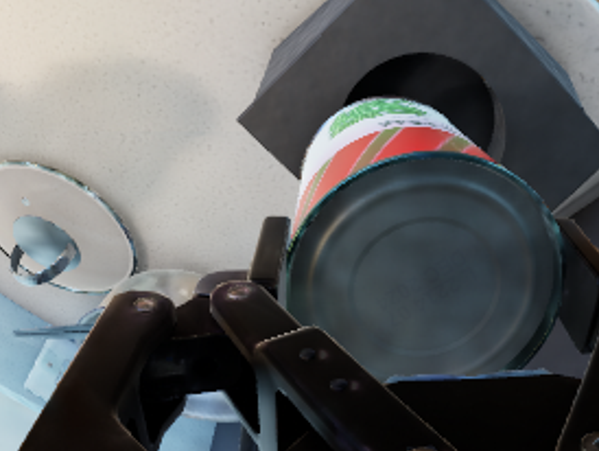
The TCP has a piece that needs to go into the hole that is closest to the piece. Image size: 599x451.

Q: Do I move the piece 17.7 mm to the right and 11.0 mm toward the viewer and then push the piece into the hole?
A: Not yet. Tilt the piece's tail end 6 degrees to the left and 4 degrees away from the viewer, pivoting on its leading end. Then make that move, and slide it straight in.
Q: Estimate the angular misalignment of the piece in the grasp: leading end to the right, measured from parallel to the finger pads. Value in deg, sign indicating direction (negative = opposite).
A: 0
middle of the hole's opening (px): (422, 137)
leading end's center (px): (386, 181)
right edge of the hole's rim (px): (505, 129)
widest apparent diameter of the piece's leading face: 172 px
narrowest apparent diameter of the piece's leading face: 164 px
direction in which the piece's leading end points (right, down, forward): [0.01, -0.17, 0.99]
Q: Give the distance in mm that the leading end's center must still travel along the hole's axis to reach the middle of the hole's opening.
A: Can't tell exactly from this far: about 12 to 41 mm. A closer look would help.
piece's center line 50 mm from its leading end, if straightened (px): (386, 229)
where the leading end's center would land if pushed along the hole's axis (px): (387, 163)
